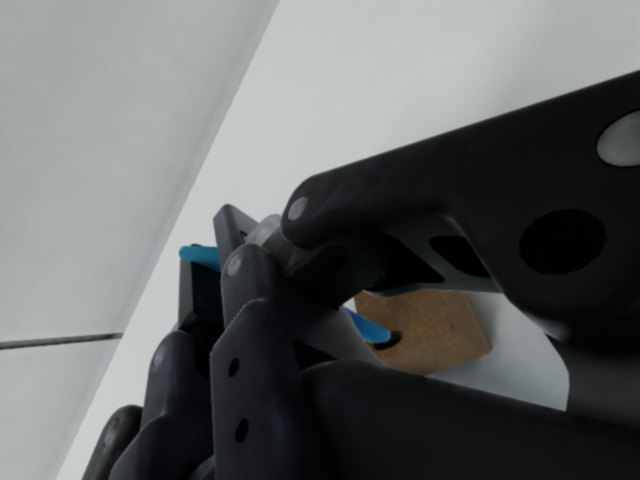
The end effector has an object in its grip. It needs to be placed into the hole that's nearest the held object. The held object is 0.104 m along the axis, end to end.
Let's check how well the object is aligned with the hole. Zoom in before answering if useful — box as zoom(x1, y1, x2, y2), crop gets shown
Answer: zoom(330, 290, 430, 390)
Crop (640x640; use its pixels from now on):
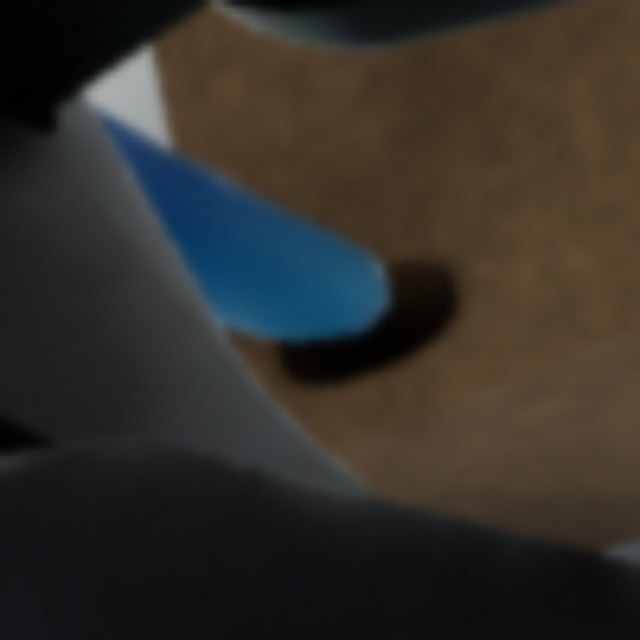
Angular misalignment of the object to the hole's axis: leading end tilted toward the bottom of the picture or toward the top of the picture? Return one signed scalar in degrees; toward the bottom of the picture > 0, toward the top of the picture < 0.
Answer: 0
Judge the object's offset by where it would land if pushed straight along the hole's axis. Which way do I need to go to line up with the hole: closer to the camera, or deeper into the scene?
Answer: Deeper into the scene.
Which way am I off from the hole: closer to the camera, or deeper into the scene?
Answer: Closer to the camera.
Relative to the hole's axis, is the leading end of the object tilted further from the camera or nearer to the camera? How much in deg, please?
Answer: 0°
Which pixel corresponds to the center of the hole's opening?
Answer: (366, 323)
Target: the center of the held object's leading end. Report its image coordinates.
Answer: (358, 318)
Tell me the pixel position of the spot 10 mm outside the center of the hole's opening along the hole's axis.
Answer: (297, 289)
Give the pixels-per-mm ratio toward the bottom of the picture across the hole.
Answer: 13.2
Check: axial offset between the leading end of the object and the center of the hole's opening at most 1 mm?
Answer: No
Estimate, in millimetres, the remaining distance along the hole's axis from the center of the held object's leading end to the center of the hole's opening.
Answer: 11 mm
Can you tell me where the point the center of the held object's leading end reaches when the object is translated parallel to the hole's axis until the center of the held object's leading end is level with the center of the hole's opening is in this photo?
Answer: (434, 356)
